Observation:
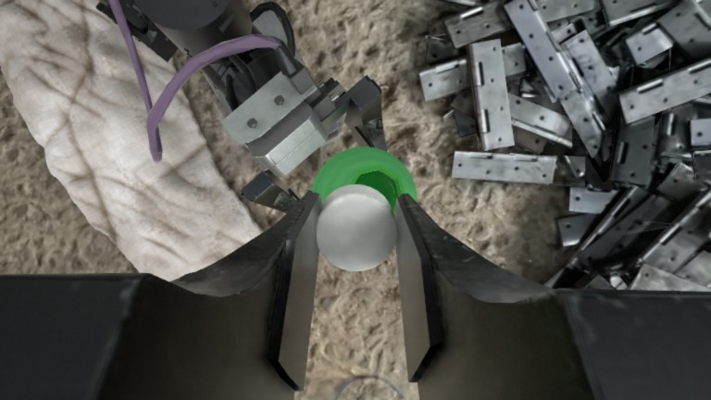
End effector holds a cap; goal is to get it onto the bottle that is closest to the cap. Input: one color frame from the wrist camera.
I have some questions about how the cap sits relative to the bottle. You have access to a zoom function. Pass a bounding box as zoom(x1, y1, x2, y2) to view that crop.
zoom(250, 140, 420, 310)
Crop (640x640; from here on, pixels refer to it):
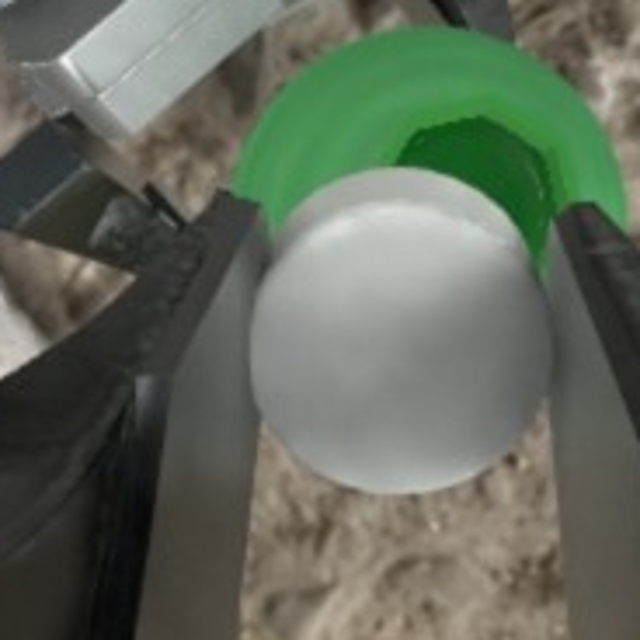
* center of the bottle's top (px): [475, 202]
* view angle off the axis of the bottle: 5.1°
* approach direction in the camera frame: [-0.03, 0.02, 1.00]
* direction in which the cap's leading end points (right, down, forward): [-0.01, -0.27, 0.96]
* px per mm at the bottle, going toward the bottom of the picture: 9.0
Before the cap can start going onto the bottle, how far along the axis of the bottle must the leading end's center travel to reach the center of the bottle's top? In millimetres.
Hard to tell from nearly end-on: roughly 0 to 15 mm. A side view would help.
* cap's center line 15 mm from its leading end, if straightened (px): [401, 308]
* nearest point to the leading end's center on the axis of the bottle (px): [480, 199]
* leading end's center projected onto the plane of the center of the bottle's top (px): [395, 301]
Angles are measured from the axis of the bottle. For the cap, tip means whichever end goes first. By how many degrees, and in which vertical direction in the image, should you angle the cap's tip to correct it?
16.7° down
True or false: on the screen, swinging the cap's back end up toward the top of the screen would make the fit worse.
False
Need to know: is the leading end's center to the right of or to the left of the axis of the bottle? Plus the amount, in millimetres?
left, 9 mm
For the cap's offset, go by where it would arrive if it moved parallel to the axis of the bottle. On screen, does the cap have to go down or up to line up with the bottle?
Up
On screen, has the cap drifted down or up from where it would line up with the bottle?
Down
